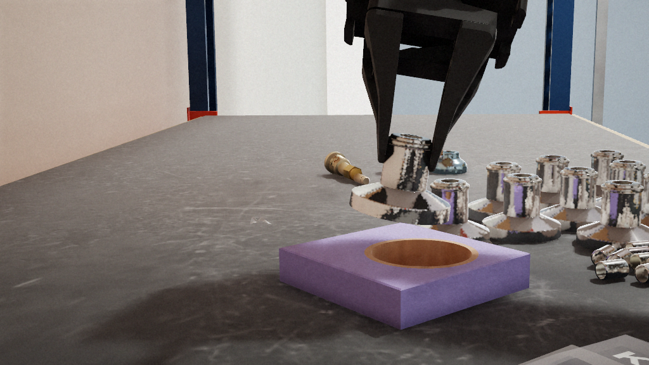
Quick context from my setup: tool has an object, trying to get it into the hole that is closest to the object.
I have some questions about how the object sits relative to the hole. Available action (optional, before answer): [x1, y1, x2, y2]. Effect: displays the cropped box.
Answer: [300, 75, 590, 365]
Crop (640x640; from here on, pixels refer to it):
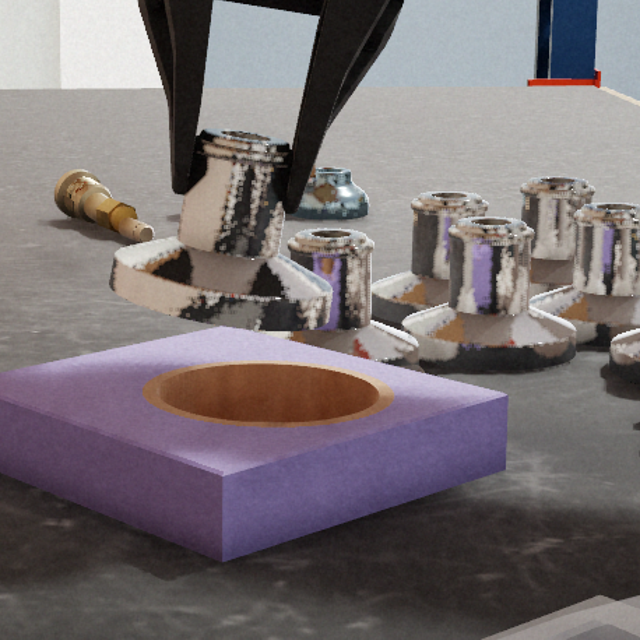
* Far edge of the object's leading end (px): x=219, y=278
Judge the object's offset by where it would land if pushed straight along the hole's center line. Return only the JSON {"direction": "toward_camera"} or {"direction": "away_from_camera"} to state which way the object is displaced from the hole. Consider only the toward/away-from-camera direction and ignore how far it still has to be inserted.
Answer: {"direction": "toward_camera"}
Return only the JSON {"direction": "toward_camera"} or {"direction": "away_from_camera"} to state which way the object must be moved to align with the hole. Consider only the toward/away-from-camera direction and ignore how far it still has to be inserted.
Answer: {"direction": "away_from_camera"}
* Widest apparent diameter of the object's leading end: 222 px
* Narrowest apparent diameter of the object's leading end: 47 px
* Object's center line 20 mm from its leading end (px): x=231, y=224
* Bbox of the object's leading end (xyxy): [109, 272, 328, 332]
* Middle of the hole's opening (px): x=267, y=391
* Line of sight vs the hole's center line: 75°
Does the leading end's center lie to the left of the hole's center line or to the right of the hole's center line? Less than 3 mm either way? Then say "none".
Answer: Left
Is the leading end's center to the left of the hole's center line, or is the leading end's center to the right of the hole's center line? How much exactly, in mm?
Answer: 12.7 mm left
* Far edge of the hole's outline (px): x=265, y=363
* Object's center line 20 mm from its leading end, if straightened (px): x=218, y=223
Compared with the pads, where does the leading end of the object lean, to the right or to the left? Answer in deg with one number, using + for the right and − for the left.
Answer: +1
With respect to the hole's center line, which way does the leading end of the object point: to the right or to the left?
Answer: Left
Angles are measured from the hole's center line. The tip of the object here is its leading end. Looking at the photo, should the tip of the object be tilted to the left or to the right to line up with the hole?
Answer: To the right.
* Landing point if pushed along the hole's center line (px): x=218, y=395
